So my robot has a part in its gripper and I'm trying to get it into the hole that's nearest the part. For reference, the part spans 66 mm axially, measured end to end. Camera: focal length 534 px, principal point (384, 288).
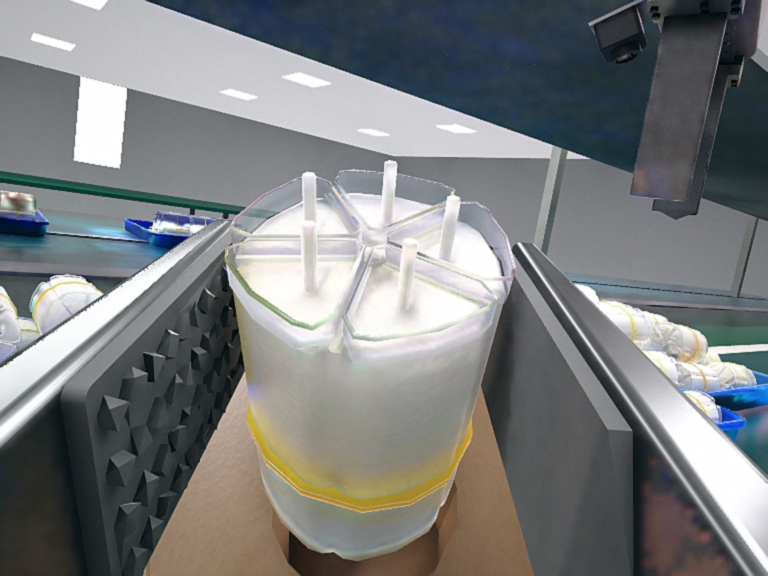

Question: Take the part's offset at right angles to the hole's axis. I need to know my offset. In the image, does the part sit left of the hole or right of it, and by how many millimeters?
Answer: Left of it, 1.7 mm
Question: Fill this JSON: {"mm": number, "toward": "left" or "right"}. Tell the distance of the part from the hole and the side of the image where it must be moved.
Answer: {"mm": 1.7, "toward": "right"}
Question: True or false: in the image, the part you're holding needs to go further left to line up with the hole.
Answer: False
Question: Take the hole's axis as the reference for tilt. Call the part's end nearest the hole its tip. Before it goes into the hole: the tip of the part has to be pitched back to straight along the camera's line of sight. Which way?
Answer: Away from the lens
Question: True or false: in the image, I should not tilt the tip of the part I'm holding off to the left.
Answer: True
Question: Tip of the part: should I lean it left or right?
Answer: Right.
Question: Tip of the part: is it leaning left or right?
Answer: Left.
